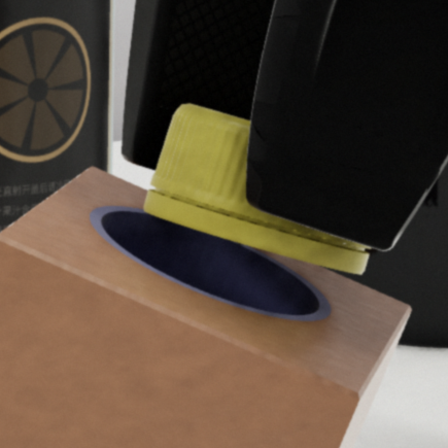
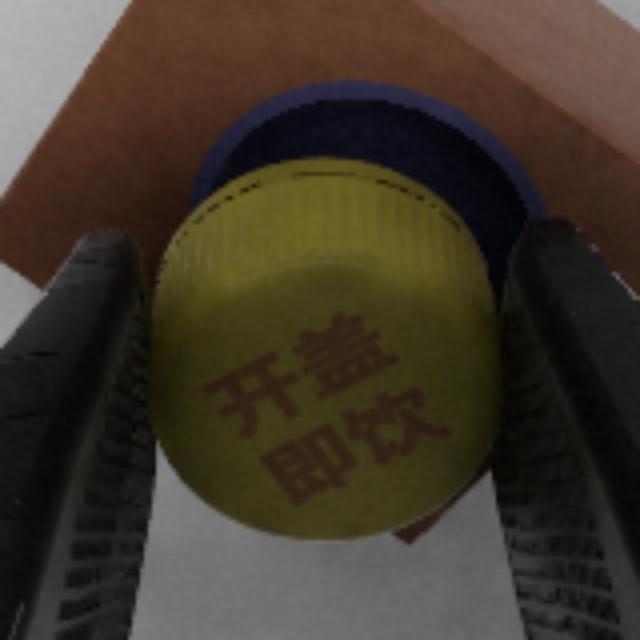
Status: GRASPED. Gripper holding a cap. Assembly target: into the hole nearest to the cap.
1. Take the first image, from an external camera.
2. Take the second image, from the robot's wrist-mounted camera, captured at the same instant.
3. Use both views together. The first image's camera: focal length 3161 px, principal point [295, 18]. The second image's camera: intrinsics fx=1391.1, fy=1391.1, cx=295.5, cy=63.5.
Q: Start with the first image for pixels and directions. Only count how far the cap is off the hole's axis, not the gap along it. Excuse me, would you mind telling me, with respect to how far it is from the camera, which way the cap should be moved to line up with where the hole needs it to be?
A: Farther from the camera
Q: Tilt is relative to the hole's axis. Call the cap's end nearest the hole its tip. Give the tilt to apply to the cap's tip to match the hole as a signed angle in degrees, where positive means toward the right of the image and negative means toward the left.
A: -6°
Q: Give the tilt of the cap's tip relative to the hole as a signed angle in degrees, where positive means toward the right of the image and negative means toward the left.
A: +6°
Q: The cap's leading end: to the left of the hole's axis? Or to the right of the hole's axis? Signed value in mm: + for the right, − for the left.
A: 4.2
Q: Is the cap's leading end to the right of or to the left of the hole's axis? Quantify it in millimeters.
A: 4.2 mm right
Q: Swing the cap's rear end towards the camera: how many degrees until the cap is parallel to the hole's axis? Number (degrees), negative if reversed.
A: 11
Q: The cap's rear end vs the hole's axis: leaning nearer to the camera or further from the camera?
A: further
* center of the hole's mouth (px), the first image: [210, 262]
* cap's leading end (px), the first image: [252, 242]
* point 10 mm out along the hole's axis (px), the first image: [238, 195]
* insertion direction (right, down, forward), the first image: [-0.38, 0.91, 0.16]
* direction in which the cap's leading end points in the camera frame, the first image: [-0.28, 0.96, -0.03]
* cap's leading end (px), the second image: [323, 304]
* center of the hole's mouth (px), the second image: [366, 250]
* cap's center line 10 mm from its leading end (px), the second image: [324, 370]
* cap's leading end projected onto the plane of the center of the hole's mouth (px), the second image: [334, 275]
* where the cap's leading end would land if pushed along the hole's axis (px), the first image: [238, 276]
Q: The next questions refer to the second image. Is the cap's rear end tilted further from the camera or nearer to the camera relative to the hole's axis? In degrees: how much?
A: 4 degrees nearer
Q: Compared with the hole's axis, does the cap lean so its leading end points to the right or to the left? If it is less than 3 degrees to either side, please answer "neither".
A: left
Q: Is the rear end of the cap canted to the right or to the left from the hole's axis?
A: right
